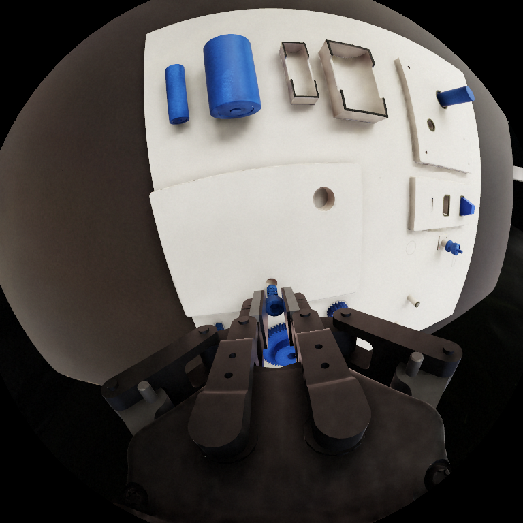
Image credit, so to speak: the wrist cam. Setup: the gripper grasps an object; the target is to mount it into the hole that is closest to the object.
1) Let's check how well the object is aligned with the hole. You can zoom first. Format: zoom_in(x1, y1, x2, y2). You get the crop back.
zoom_in(220, 250, 320, 350)
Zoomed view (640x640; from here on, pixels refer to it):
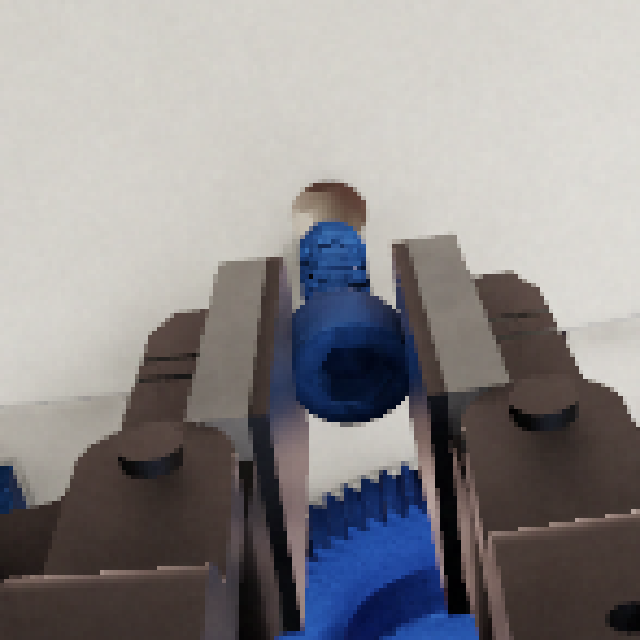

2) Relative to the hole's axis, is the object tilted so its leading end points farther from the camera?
Yes

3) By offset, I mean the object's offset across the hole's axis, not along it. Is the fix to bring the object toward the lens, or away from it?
Toward the lens, 3.8 mm.

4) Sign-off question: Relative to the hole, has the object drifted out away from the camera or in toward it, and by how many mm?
Out away from the camera, 3.8 mm

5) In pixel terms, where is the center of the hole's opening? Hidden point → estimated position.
(328, 215)

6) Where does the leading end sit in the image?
(331, 249)

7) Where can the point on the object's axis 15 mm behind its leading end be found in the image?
(342, 312)

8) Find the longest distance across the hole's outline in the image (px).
76

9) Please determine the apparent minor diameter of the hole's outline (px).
65

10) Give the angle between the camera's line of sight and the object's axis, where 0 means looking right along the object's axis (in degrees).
28

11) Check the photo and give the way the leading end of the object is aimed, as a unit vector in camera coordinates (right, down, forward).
[-0.03, -0.33, 0.94]

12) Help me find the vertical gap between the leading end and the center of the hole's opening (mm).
1.5

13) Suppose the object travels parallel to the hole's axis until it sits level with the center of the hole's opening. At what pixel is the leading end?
(330, 243)

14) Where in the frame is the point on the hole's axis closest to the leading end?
(329, 221)
